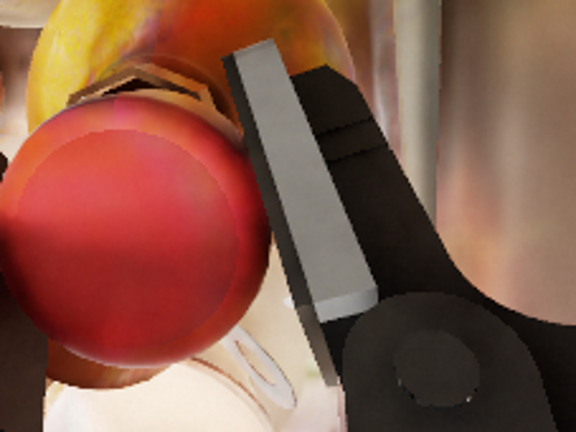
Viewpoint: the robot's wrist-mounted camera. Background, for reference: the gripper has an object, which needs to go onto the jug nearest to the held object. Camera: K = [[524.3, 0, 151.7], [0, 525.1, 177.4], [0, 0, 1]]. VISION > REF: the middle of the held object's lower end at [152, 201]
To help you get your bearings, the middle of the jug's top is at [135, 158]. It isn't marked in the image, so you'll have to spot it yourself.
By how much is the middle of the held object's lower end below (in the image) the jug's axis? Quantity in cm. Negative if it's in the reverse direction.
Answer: +0.60
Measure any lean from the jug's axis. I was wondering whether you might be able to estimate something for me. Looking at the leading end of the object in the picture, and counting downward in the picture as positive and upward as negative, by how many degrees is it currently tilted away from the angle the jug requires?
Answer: +2.8°
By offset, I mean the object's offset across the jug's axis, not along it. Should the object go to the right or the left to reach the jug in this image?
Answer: The left
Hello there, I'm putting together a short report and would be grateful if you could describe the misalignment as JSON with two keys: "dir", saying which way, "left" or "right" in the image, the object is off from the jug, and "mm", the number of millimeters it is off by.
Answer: {"dir": "right", "mm": 3.7}
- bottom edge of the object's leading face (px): [151, 304]
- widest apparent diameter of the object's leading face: 221 px
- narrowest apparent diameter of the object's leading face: 211 px
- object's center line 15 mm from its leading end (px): [135, 227]
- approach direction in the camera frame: [0.18, -0.24, 0.95]
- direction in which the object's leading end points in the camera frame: [0.16, -0.19, 0.97]
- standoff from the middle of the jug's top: 0.42 cm
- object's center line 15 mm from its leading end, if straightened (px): [132, 232]
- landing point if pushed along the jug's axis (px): [157, 194]
